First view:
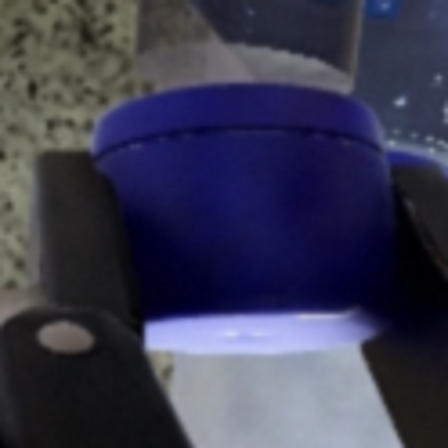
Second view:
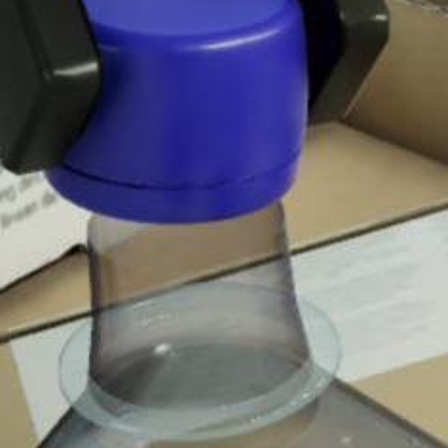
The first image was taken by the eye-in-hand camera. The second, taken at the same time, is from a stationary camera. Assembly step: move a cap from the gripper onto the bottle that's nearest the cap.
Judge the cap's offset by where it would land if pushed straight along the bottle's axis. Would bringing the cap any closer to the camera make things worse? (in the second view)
No

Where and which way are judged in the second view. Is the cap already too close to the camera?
No

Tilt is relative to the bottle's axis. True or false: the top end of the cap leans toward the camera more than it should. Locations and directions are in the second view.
False

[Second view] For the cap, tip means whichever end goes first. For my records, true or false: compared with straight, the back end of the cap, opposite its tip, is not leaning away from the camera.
False

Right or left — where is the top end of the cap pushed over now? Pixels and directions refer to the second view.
It is pushed over to the right.

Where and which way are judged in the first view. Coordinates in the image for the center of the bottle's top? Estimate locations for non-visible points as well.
(241, 78)

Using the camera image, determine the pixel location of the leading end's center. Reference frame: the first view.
(233, 122)

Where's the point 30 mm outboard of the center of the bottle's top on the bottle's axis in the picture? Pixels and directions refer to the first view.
(213, 365)

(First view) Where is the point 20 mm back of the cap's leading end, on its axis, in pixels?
(242, 317)

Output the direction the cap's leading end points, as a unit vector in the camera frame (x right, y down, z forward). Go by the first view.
[0.01, -0.94, 0.33]

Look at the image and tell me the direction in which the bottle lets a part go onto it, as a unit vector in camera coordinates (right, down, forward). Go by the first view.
[0.15, -0.95, 0.29]

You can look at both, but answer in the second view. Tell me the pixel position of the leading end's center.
(171, 175)

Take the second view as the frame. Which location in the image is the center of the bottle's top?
(185, 219)

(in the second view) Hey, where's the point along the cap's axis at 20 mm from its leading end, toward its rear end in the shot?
(173, 10)

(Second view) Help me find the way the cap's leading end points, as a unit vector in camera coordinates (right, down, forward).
[-0.04, 0.93, 0.37]

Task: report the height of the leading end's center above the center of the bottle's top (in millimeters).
5 mm

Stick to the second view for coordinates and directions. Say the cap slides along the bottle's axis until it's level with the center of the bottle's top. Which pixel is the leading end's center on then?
(175, 215)

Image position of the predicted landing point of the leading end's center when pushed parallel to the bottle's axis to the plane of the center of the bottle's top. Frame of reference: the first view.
(238, 73)

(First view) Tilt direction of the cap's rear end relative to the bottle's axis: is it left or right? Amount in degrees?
Right, 8°
